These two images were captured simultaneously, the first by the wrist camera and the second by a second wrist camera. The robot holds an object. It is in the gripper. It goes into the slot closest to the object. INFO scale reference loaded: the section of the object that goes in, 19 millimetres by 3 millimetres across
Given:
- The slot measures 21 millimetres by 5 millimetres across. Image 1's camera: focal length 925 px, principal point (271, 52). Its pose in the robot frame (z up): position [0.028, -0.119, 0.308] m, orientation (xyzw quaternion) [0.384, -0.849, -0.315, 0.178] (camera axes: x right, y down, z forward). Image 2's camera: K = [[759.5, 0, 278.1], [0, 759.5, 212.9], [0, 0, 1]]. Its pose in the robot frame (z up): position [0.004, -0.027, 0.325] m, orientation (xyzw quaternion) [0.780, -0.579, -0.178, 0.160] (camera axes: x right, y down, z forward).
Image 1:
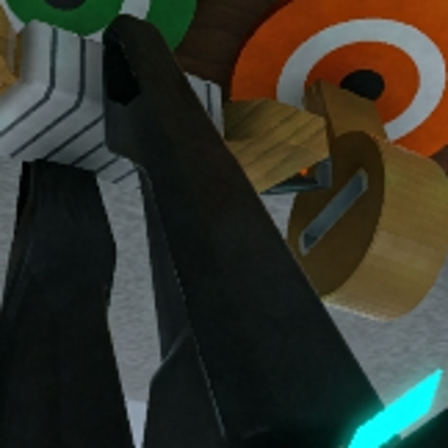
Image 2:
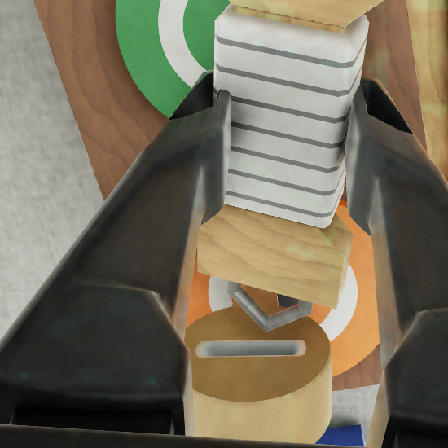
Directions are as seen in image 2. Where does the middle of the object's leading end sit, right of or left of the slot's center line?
Right
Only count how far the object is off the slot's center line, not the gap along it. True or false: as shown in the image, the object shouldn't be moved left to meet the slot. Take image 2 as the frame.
False
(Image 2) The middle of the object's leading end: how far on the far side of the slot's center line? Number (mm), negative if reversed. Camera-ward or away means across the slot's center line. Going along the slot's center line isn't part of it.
3.8
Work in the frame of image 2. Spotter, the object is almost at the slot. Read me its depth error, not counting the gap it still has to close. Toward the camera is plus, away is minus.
-3.8 mm
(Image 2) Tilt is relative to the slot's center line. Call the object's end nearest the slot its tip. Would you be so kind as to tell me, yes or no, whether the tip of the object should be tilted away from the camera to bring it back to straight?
No
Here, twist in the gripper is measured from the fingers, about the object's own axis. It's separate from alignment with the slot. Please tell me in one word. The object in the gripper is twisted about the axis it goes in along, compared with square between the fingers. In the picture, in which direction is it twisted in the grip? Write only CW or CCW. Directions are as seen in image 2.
CW
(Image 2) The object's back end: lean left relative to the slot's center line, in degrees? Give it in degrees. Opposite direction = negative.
-5
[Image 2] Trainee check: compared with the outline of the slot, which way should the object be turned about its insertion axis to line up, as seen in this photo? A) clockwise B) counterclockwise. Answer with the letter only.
B
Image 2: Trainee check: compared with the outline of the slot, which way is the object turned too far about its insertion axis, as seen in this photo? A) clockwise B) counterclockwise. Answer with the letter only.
A
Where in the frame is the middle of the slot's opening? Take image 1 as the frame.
(332, 212)
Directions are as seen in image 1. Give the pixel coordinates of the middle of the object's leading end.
(329, 183)
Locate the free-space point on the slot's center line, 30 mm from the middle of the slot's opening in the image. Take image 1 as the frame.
(203, 165)
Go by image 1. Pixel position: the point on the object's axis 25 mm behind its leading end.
(235, 155)
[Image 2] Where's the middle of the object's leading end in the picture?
(266, 328)
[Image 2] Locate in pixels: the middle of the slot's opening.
(250, 348)
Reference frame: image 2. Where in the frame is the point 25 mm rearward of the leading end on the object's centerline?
(273, 244)
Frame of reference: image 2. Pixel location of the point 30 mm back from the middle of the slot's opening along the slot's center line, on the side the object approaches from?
(242, 227)
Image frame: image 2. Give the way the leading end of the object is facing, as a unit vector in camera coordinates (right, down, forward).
[-0.07, 0.77, 0.63]
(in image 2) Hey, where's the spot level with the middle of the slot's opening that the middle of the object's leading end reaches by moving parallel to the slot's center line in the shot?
(267, 337)
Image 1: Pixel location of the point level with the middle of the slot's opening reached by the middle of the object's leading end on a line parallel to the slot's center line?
(338, 187)
